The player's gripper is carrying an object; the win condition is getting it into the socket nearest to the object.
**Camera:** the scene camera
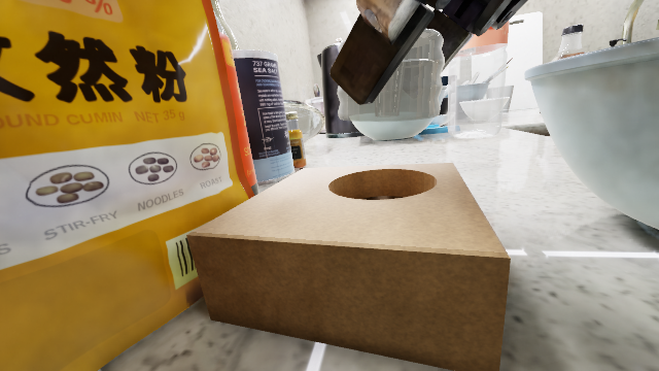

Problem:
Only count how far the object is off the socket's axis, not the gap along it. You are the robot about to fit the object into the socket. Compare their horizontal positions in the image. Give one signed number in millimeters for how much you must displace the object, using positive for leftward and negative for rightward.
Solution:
+4.5 mm
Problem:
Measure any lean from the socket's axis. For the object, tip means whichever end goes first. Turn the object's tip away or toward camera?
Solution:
toward
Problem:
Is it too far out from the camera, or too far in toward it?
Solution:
Too far out from the camera, 16.1 mm.
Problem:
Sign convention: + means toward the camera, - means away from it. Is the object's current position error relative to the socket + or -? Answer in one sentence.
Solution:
The error is -.
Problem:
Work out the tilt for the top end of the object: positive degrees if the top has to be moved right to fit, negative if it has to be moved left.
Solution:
-4°
